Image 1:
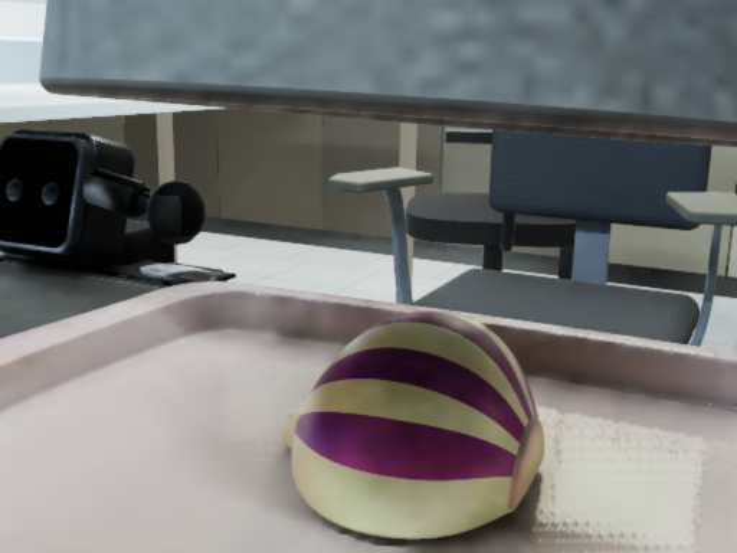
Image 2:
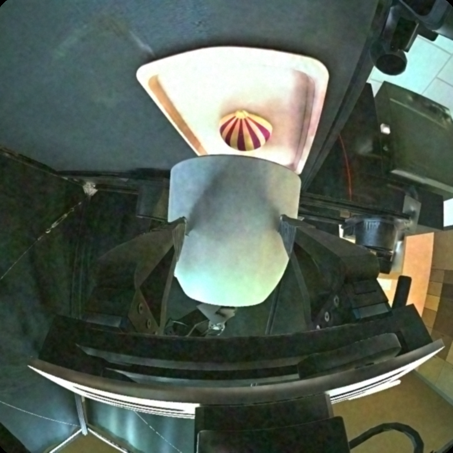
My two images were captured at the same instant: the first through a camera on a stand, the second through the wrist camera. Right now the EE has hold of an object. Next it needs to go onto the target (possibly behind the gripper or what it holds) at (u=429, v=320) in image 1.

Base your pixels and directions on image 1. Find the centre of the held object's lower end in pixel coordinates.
(426, 125)

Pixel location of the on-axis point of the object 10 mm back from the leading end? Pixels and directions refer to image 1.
(431, 66)

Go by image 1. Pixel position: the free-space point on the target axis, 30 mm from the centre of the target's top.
(435, 154)

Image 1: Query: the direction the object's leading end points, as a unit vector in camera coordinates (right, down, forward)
[-0.07, 0.98, 0.17]

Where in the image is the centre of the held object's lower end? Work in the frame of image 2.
(235, 179)

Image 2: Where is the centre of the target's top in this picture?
(241, 148)

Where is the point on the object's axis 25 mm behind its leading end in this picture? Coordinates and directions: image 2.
(233, 204)

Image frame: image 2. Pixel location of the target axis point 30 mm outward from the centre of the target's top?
(236, 175)

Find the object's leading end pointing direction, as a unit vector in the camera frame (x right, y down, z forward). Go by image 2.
[0.09, -0.99, 0.09]

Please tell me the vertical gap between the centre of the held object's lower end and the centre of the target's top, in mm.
35

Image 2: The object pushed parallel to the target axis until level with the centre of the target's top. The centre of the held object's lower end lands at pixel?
(241, 147)

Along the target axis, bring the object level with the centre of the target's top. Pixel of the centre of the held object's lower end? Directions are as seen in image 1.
(420, 319)

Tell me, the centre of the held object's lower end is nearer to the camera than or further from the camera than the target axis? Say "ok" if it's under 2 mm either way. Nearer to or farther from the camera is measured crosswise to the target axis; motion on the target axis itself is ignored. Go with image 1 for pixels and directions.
ok

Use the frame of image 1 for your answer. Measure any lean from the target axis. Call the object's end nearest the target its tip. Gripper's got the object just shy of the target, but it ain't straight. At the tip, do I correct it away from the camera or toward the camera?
Away

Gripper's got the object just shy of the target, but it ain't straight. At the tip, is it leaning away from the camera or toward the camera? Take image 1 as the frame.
Toward
